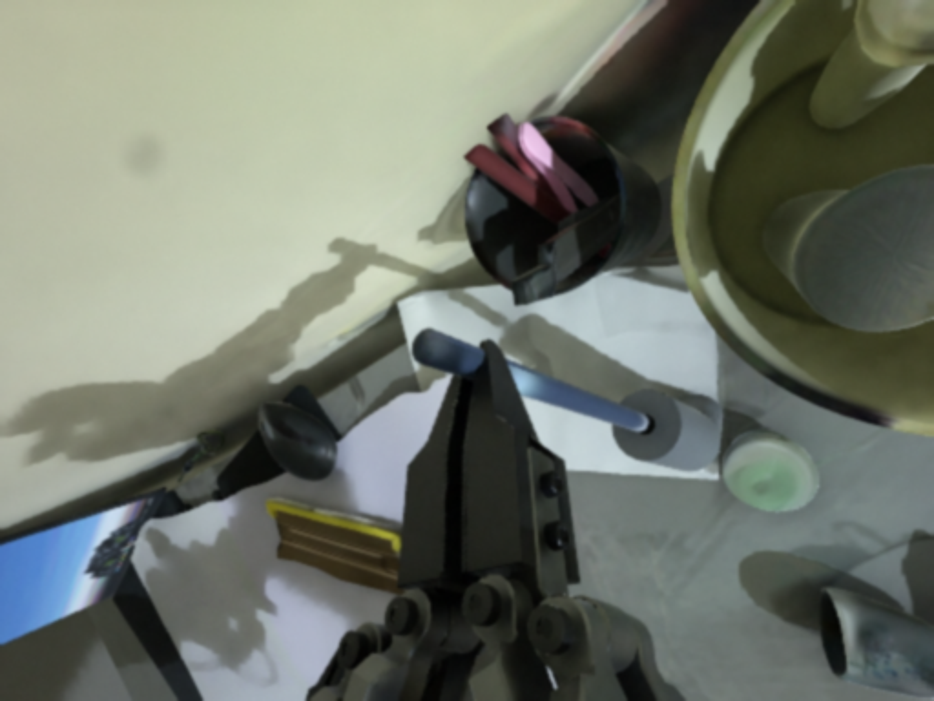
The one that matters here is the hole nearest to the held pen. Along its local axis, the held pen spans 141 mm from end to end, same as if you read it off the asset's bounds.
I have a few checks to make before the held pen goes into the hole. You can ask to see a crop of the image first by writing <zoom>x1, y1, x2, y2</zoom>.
<zoom>540, 310, 730, 500</zoom>
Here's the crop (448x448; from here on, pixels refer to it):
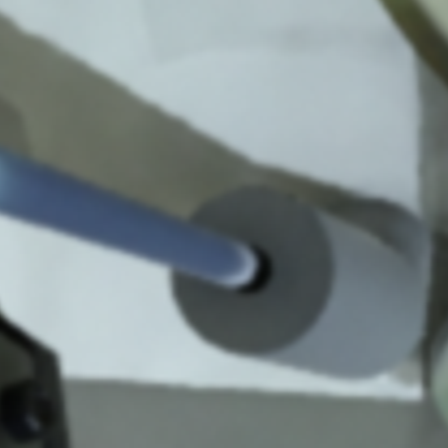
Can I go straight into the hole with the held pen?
Not yet. Tilt the held pen's tail end 5 deg away from the viewer, pivoting on its leading end. Then guide it straight in.
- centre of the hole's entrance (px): (247, 269)
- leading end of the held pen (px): (235, 263)
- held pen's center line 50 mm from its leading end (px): (122, 224)
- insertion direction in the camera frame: [0.68, 0.26, 0.69]
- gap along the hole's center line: 5.7 mm
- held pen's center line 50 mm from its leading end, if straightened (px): (101, 214)
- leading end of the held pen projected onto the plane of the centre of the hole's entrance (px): (247, 268)
